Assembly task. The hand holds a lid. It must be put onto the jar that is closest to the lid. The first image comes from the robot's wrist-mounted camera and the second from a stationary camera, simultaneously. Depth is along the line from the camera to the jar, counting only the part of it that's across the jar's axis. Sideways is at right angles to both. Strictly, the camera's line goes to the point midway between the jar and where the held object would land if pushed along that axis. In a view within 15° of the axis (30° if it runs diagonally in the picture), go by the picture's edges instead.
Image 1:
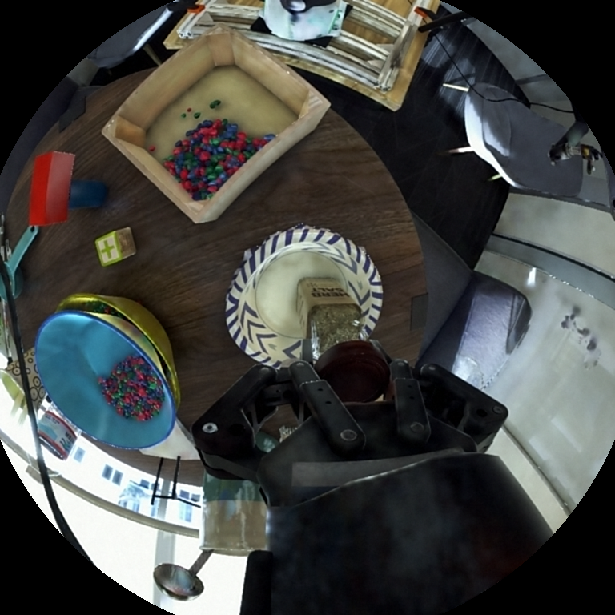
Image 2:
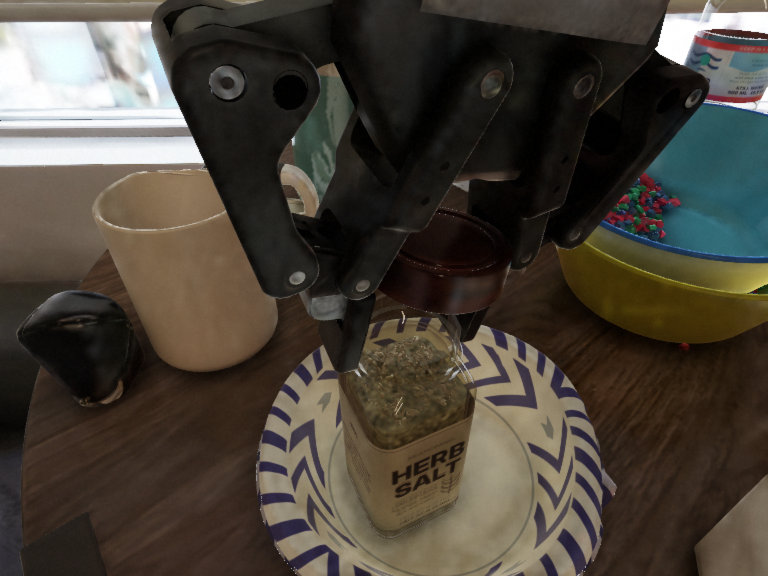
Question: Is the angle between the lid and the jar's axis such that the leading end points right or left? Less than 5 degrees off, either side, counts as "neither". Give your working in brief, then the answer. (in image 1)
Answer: Leading end at [349, 370]
10 mm back along its center line: [352, 382]
If it were straight, that would be at [355, 381]
The difference has a component of 2.5 px left
At about 1.83 px/mm, that's 2.5 / 1.83 = 1.4 mm
Its rear end leans asin(1.4 / 10) = 8° that way, so its leading end points right
=> right
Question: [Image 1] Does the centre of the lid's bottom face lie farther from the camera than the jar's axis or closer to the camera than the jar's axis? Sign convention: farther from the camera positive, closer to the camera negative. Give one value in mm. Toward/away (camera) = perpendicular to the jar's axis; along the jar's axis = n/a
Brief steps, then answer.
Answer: Image 1: leading end at [349, 370], jar at [345, 352]
Image 2: leading end at [432, 271], jar at [406, 325]
Let g be the gap along the axis, d the offset away from image 1's camera, and s the offset to the right in image 1
s ≈ -2.9 mm
In image 1 it looks 10.3 mm out along the axis: 0.65 g + 0.76 d + 0.01 s = 10.3
In image 2 it looks 7.5 mm across the axis (right is positive): -0.85 d - 0.52 s = 7.5
Solving: g = 24.1 mm, d = -7.0 mm
=> -7.0
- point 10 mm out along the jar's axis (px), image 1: [350, 361]
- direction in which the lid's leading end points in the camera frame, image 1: [-0.02, -0.42, 0.91]
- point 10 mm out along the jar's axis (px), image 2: [407, 303]
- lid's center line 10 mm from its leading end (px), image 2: [439, 243]
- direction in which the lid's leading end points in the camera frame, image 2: [-0.12, 0.82, 0.56]
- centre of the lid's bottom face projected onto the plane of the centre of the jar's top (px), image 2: [428, 329]
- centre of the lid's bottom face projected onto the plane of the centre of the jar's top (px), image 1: [338, 347]
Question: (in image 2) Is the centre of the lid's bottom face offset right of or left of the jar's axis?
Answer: right
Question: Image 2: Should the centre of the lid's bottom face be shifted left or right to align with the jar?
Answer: left
